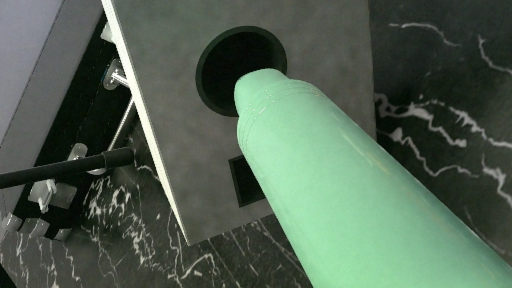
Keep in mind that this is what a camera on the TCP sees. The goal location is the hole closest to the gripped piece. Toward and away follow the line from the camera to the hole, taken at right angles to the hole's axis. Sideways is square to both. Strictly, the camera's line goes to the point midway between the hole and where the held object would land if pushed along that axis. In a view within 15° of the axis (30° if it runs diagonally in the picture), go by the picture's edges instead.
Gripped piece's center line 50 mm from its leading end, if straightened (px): [314, 153]
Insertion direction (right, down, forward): [-0.36, -0.48, 0.80]
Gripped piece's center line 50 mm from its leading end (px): [299, 144]
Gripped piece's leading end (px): [255, 88]

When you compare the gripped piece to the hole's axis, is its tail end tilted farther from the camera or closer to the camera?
Closer

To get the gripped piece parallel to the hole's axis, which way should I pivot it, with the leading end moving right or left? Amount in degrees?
Left, 2°

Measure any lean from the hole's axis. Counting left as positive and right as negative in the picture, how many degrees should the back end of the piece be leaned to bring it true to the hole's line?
-2°
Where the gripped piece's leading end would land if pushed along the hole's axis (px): [239, 70]
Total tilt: 8°
